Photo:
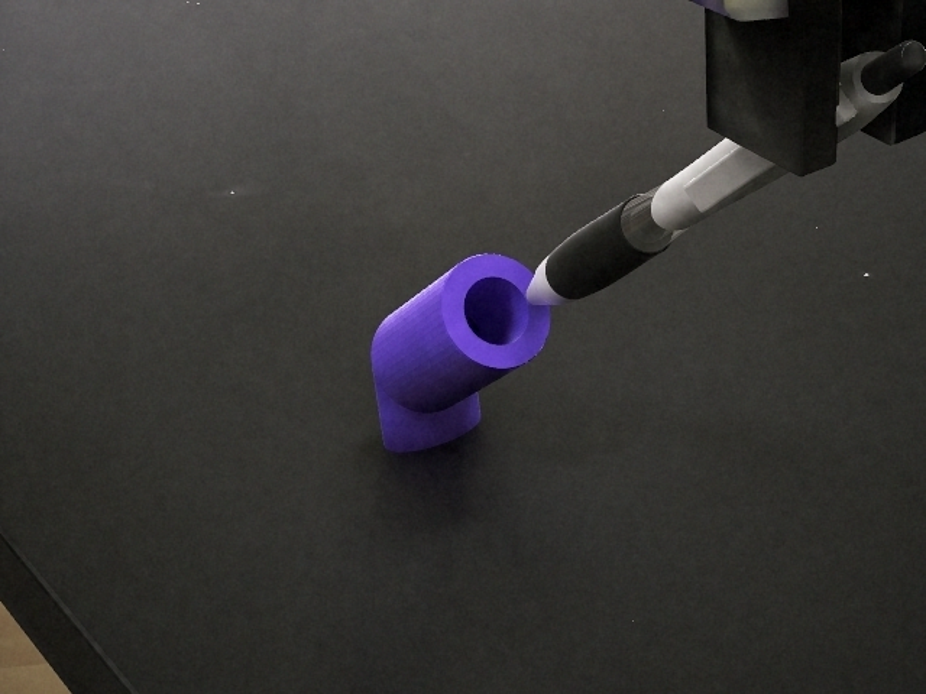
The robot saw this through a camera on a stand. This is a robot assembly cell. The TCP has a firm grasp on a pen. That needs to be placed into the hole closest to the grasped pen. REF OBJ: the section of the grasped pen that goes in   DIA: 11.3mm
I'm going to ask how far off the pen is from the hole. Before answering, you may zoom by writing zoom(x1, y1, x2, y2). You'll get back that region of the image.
zoom(390, 180, 620, 410)
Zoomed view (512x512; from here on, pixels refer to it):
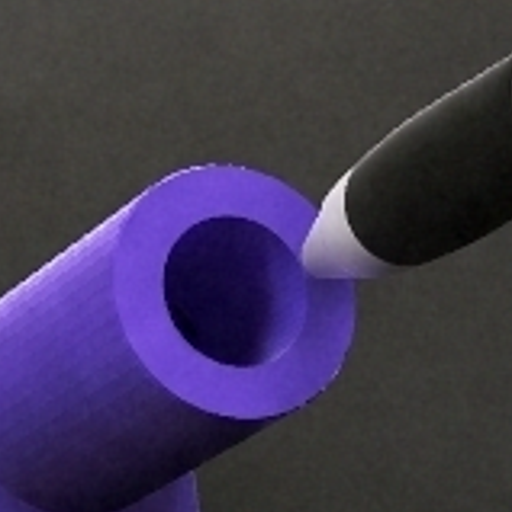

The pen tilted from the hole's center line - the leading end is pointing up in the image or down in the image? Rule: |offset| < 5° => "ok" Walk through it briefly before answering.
Leading end at [320, 257]
30 mm back along its center line: [453, 173]
If it were straight, that would be at [468, 162]
The difference has a component of 12.7 px down in the image
At about 11.42 px/mm, that's 12.7 / 11.42 = 1.1 mm
Its tail end leans asin(1.1 / 30) = 2° that way, so its leading end points up in the image
Answer: ok

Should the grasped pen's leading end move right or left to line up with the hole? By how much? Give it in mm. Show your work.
Leading end at [320, 257], hole at [235, 291]
Gap along the axis ≈ 0.2 mm
Pushed straight in, it lands at [320, 258]
Its miss has a component of 85.0 px right
Scale that way ≈ 10.39 px/mm
Offset = 85.0 / 10.39 = 8.2 mm
Answer: left, 8.2 mm

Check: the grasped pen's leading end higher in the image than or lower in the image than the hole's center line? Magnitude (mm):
higher, 4.0 mm

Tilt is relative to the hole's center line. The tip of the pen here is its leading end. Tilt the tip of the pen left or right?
Left

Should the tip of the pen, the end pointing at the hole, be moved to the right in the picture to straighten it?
No
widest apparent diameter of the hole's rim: 157 px
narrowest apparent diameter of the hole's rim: 138 px
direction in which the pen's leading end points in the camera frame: [-0.33, 0.21, 0.92]
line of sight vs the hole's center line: 28°
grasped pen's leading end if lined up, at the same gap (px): [236, 290]
